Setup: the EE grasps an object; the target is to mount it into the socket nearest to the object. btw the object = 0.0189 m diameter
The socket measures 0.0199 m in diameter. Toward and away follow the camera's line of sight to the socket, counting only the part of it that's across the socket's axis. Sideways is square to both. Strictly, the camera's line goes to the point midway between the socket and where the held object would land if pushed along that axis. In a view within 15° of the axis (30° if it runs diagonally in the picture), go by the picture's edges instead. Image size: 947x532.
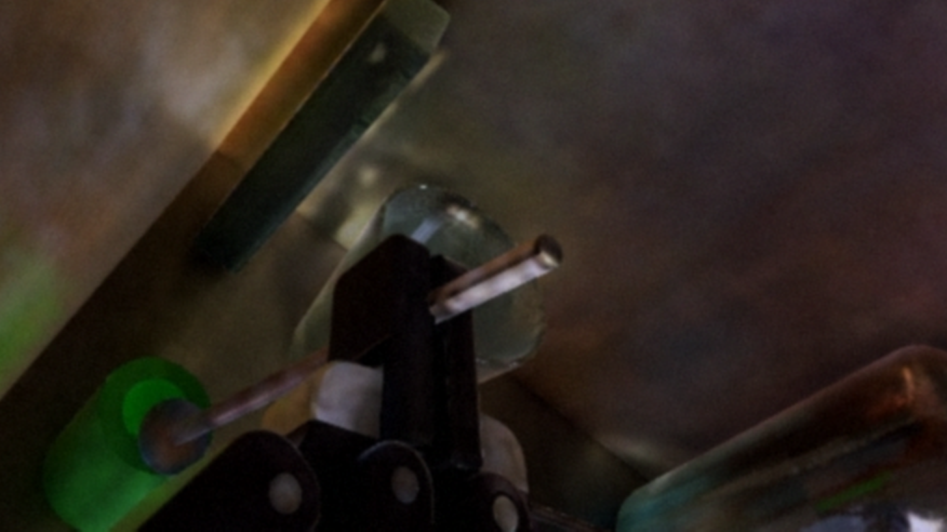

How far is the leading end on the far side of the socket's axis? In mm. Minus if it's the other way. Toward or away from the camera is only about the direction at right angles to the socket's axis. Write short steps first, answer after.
Leading end at [172, 436], socket at [158, 413]
Gap along the axis ≈ 4.4 mm
Pushed straight in, it lands at [165, 443]
Its miss has a component of 16.0 px nearer to the camera
Scale that way ≈ 3.43 px/mm
Offset = 16.0 / 3.43 = 4.7 mm
Answer: -4.7
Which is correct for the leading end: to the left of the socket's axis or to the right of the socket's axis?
right
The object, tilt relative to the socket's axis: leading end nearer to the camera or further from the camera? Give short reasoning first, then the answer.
Leading end at [172, 436]
50 mm back along its center line: [265, 390]
If it were straight, that would be at [270, 341]
The difference has a component of 33.1 px nearer to the camera
At about 3.53 px/mm, that's 33.1 / 3.53 = 9.4 mm
Its rear end leans asin(9.4 / 50) = 11° that way, so its leading end points further from the camera
Answer: further
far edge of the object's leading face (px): [198, 411]
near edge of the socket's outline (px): [133, 438]
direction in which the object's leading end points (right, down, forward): [-0.58, 0.46, 0.68]
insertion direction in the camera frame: [-0.57, 0.63, 0.52]
